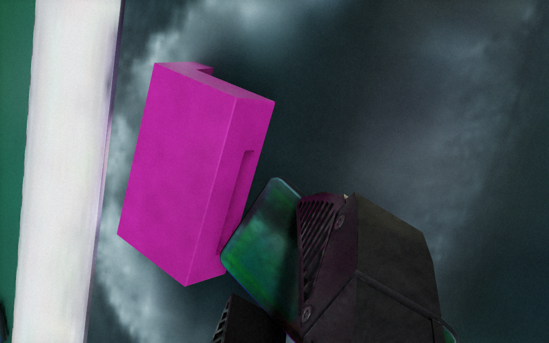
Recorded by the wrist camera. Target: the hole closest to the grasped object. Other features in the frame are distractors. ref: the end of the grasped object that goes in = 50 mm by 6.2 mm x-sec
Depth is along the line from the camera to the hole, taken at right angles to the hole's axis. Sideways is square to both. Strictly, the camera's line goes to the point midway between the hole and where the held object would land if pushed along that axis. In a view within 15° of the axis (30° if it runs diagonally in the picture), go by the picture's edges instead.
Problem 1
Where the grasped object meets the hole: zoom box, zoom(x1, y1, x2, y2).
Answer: zoom(180, 110, 370, 300)
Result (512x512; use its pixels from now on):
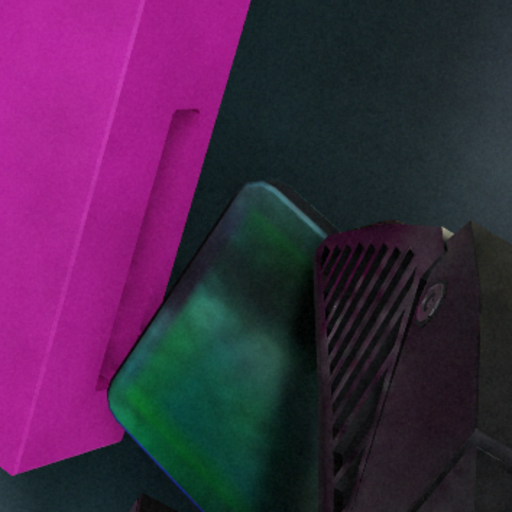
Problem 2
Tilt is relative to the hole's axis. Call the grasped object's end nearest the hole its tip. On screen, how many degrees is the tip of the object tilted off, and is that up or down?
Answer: 12.9°, up
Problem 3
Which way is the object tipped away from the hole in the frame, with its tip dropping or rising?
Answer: rising
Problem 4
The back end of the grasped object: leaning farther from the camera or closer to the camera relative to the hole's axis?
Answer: farther
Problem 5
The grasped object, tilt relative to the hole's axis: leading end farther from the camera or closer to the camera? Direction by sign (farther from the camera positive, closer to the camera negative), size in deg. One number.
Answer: -11.7
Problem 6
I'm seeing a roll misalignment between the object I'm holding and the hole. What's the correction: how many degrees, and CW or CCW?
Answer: 3.2° CCW
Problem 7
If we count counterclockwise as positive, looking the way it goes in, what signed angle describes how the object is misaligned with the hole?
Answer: -3.2°
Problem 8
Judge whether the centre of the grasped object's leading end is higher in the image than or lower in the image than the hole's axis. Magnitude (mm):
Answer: lower, 2.0 mm
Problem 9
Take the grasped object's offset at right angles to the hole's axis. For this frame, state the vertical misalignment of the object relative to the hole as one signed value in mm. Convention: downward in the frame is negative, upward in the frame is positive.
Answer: -2.0 mm
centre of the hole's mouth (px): [147, 253]
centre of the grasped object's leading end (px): [180, 286]
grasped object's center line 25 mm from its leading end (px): [288, 392]
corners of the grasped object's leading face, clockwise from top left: [245, 175], [265, 173], [121, 386], [99, 393]
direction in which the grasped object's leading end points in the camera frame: [-0.69, -0.62, 0.37]
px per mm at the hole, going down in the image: 6.1
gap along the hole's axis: 9.1 mm
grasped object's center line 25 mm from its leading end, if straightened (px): [299, 357]
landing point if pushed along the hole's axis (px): [140, 262]
